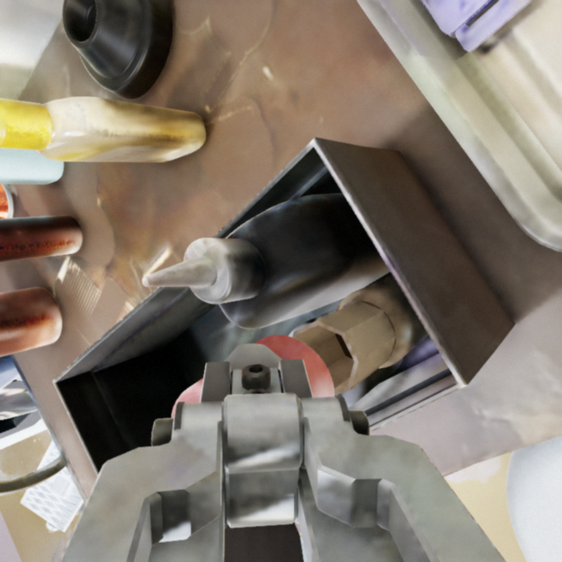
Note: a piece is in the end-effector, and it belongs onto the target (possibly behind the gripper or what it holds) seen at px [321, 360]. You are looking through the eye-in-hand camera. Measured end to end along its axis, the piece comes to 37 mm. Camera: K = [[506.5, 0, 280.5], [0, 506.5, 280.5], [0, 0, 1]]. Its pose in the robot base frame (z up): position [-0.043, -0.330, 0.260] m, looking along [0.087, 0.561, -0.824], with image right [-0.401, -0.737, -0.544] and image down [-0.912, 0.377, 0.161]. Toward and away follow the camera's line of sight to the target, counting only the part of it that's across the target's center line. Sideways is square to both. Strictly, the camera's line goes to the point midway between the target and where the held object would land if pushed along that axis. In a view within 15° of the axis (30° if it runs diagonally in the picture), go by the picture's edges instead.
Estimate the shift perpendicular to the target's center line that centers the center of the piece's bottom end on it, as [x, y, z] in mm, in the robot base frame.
[1.3, -3.4, 0.0]
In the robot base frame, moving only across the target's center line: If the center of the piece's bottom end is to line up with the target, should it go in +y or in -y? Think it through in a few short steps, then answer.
Move down in the image ≈ -0.7 mm, along [-0.99, -0.16, 0.00]
Move away from the camera ≈ -3.6 mm, along [-0.16, 0.99, 0.00]
y: -0.7 × -0.16 + -3.6 × 0.99 = -3.5 mm
=> -y
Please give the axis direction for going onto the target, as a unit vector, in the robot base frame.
[0.00, 0.00, -1.00]
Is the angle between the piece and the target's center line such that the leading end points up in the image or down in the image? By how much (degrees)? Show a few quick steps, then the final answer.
Leading end at (288, 382)
10 mm back along its center line: (271, 396)
If it were straight, that would be at (269, 394)
The difference has a component of 3.0 px down in the image
At about 3.52 px/mm, that's 3.0 / 3.52 = 0.9 mm
Its rear end leans asin(0.9 / 10) = 5° that way, so its leading end points up in the image
=> 5° up
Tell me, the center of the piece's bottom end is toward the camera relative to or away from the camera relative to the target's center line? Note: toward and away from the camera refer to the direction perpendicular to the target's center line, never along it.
away
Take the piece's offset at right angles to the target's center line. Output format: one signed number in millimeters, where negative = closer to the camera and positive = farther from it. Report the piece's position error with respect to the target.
3.6
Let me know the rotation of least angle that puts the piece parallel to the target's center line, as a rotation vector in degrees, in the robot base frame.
[-1, 5, 0]
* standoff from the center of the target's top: 16.6 mm
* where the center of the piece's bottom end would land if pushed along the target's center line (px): (314, 366)
